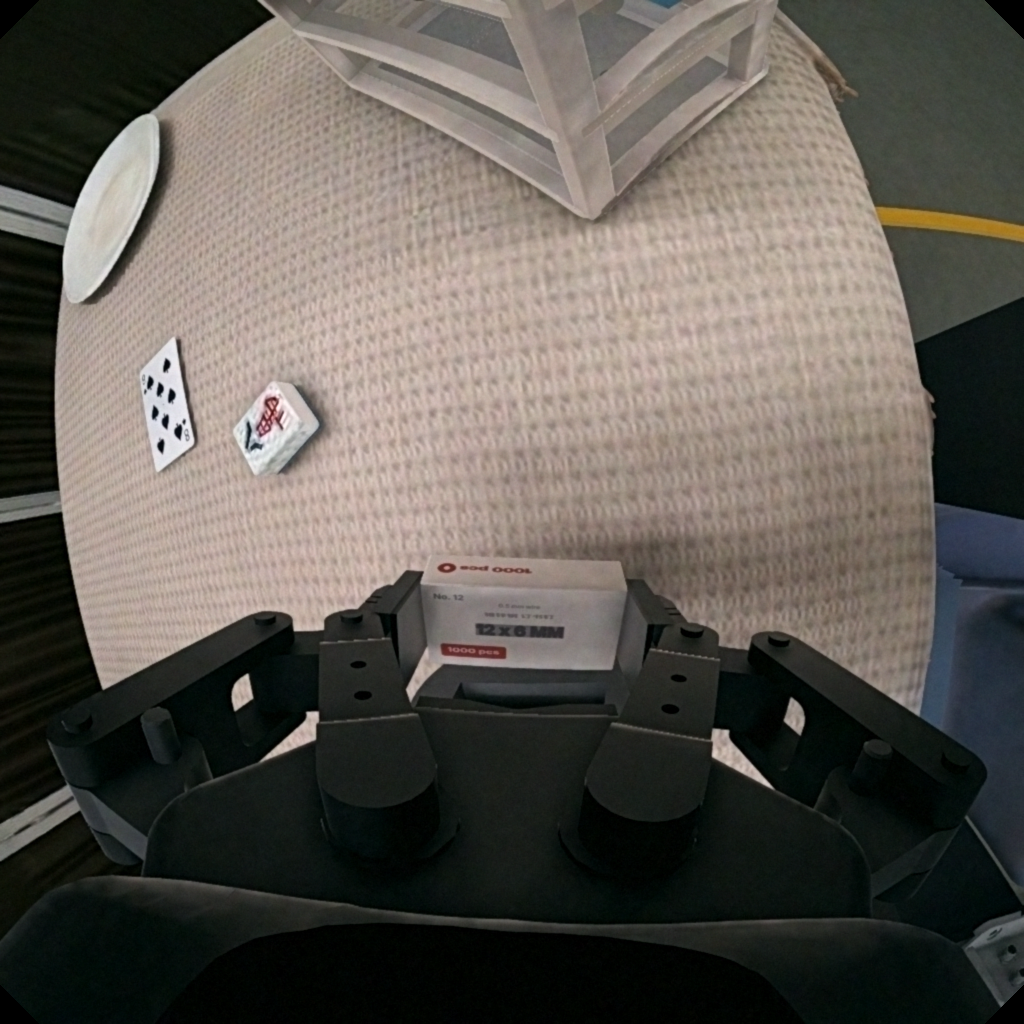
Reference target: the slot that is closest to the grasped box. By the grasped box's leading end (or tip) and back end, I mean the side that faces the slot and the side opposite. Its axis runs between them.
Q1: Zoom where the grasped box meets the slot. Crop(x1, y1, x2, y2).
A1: crop(360, 450, 750, 840)
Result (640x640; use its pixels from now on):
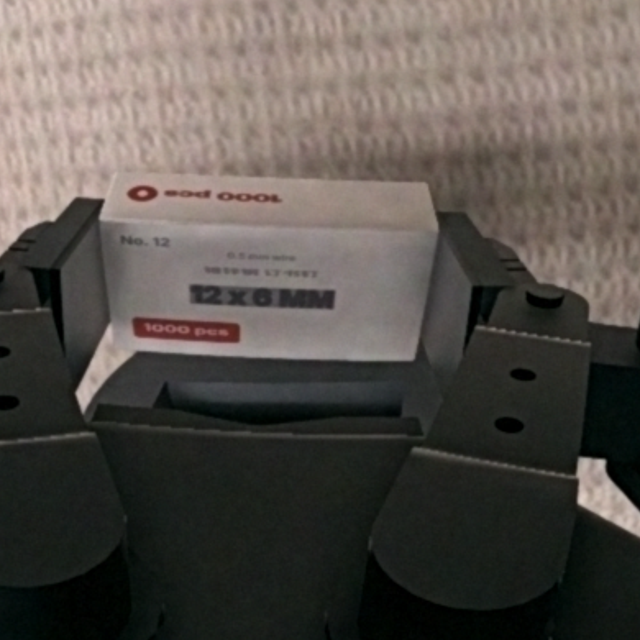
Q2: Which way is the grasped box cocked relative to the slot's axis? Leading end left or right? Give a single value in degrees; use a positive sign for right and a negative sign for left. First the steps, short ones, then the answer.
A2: Leading end at (265, 330)
20 mm back along its center line: (268, 248)
If it were straight, that would be at (244, 240)
The difference has a component of 20.7 px right
At about 5.71 px/mm, that's 20.7 / 5.71 = 3.6 mm
Its back end leans asin(3.6 / 20) = 10° that way, so its leading end points left
So: -10
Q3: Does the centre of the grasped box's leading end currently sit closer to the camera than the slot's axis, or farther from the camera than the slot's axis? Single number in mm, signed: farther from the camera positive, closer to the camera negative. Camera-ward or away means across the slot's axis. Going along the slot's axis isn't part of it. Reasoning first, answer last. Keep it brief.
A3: Leading end at (265, 330), slot at (272, 406)
Gap along the axis ≈ 27.6 mm
Pushed straight in, it lands at (288, 435)
Its miss has a component of 31.8 px closer to the camera
Scale that way ≈ 3.02 px/mm
Offset = 31.8 / 3.02 = 10.5 mm
So: -10.5
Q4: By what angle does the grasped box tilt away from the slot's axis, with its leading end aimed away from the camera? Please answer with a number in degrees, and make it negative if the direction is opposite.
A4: 10
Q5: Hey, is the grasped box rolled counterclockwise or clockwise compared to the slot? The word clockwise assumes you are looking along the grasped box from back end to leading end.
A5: Counterclockwise
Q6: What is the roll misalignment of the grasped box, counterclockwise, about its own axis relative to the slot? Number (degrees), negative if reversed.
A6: 10
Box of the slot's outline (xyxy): [142, 380, 405, 431]
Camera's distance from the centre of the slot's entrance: 17.5 cm
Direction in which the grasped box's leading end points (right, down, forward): [-0.02, 0.89, 0.46]
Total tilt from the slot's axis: 15°
